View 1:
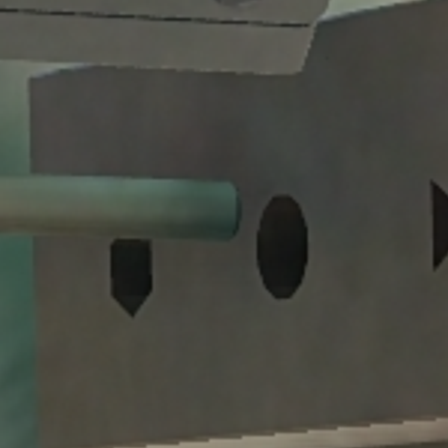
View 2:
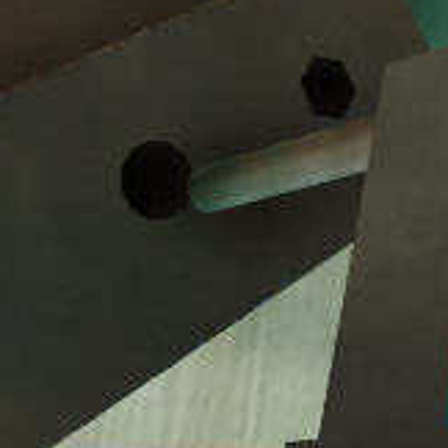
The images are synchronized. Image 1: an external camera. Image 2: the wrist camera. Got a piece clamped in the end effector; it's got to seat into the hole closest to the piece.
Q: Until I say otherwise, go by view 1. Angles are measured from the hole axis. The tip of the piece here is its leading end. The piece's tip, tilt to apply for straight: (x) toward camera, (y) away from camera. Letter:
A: y
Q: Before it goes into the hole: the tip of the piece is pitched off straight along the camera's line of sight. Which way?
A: Toward the lens
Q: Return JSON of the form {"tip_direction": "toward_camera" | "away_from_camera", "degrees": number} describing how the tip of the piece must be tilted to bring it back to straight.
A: {"tip_direction": "away_from_camera", "degrees": 13}
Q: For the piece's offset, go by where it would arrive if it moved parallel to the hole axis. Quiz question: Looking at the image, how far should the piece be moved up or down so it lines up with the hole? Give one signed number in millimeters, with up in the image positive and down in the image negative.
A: -3.6 mm
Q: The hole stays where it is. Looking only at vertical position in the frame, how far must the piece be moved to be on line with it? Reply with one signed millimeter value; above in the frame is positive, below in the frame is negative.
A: -3.6 mm
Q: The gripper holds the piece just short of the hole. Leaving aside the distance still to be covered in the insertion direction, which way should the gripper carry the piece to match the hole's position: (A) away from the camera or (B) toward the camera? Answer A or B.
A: B
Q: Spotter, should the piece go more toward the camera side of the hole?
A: Yes
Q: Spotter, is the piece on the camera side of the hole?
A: No
